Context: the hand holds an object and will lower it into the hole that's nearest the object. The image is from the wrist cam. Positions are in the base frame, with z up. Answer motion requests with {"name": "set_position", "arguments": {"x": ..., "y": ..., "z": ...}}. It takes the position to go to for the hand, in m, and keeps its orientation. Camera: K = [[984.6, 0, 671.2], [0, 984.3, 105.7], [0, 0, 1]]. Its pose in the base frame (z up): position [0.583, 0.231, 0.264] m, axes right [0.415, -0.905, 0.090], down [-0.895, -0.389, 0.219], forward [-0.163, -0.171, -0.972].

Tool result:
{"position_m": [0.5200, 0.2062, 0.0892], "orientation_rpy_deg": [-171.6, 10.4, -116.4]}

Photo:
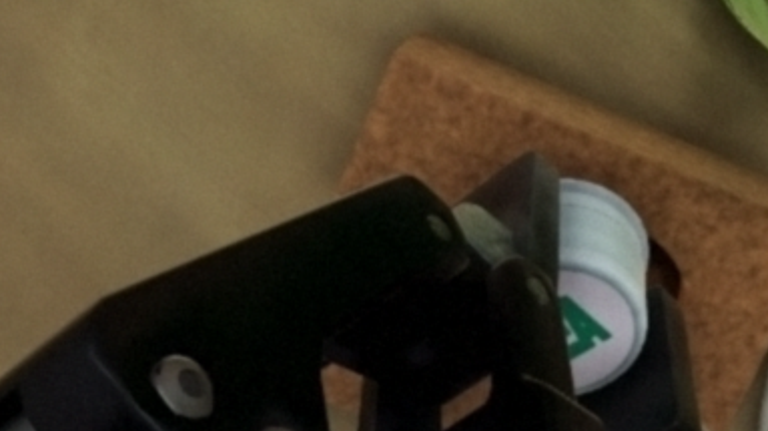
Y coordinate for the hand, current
0.2062 m
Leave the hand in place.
{"name": "set_position", "arguments": {"x": 0.5200, "y": 0.2062, "z": 0.0892}}
